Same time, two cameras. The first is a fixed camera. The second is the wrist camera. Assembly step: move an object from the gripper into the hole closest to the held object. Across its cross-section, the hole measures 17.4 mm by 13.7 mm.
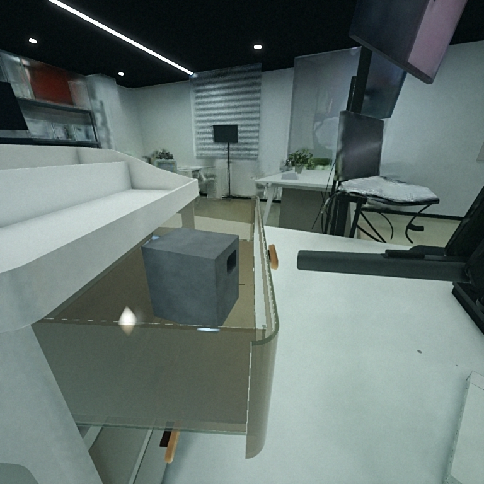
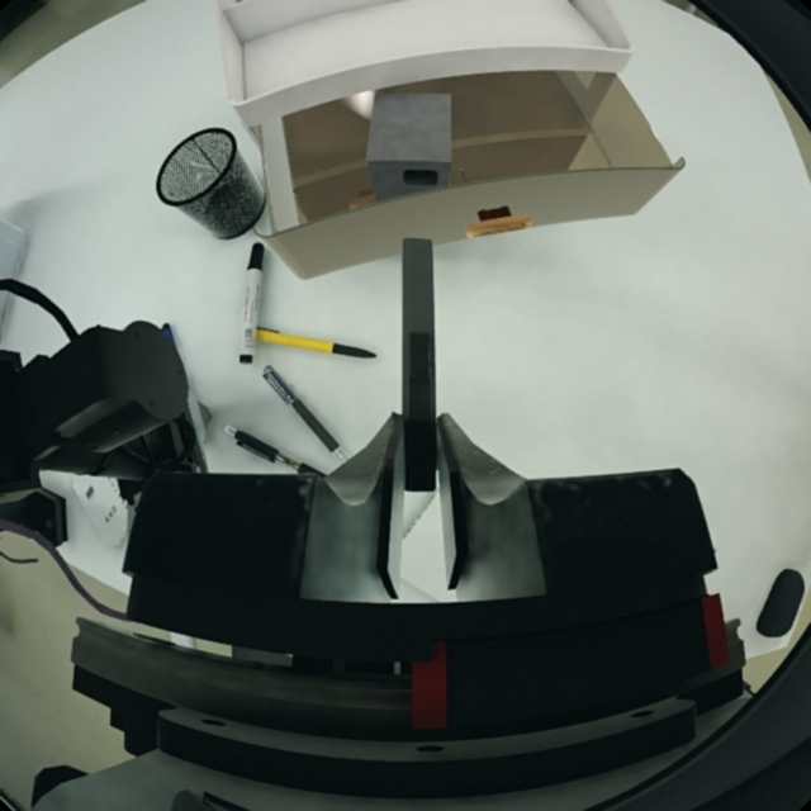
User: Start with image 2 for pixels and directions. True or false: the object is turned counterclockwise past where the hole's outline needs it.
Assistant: False

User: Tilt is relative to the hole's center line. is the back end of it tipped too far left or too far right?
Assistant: right

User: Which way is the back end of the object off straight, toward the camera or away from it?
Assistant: Toward the camera, by 4.7°.

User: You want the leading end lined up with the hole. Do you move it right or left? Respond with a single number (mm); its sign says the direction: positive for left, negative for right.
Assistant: 0

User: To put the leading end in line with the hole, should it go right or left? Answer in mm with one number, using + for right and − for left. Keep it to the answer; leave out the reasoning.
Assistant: 0

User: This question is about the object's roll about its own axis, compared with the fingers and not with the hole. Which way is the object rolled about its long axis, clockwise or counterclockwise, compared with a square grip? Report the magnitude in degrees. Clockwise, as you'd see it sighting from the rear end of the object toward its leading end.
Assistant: clockwise, 5.2°

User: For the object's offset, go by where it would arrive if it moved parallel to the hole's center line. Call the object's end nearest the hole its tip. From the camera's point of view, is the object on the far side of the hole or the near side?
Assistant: The near side

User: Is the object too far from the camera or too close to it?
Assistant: Too close to the camera, by 10 mm.
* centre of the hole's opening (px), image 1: (231, 262)
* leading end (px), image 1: (297, 259)
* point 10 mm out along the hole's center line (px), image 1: (245, 265)
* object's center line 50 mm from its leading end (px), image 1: (394, 265)
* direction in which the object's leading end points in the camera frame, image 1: [-0.96, -0.04, 0.28]
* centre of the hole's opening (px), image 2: (420, 177)
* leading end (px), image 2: (416, 241)
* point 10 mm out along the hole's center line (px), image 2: (419, 193)
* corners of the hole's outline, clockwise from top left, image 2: (402, 169), (438, 170), (437, 185), (403, 184)
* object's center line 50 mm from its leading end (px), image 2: (417, 350)
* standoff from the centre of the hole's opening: 42 mm
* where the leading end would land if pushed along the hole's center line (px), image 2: (420, 166)
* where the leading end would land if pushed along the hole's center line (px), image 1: (231, 249)

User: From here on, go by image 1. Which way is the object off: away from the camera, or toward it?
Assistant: toward

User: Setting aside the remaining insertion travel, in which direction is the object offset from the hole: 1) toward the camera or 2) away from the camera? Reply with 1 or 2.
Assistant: 1
